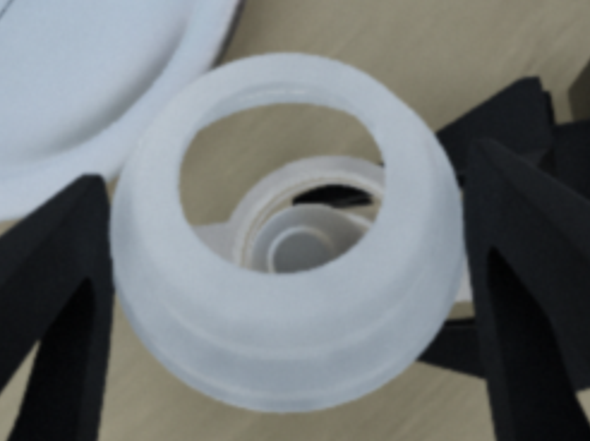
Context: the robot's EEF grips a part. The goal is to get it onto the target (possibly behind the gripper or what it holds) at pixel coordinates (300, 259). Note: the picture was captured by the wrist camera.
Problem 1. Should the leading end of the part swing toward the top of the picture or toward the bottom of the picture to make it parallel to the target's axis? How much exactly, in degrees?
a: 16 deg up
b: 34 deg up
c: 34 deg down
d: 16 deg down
a
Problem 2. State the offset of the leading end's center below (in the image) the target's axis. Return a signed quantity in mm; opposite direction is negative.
-2.4
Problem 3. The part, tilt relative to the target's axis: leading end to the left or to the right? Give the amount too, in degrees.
4 deg left
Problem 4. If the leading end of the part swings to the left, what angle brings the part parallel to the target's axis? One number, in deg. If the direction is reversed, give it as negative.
-4
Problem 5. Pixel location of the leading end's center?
[287, 238]
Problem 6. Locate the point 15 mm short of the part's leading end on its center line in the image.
[284, 200]
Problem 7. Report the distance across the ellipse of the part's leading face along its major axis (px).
348
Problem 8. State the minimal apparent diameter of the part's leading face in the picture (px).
322
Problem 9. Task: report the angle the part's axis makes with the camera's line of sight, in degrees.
19
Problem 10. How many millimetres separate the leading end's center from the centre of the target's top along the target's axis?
Hard to tell when looking along the axis: about 11 to 26 mm. A side view would help.
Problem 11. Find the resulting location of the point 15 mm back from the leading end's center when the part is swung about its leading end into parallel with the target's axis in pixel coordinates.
[276, 231]
